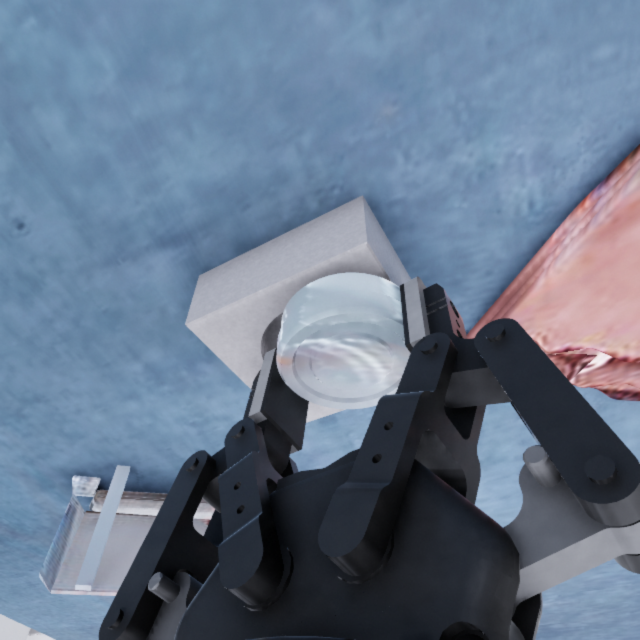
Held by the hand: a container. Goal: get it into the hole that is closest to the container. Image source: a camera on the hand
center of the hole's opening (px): (326, 350)
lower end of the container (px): (348, 322)
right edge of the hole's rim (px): (393, 349)
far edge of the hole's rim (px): (328, 393)
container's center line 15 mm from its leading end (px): (350, 351)
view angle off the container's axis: 44 degrees
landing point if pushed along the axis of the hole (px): (348, 318)
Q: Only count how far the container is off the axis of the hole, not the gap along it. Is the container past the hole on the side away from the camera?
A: No
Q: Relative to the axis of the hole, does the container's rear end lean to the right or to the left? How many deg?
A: right, 1 degree
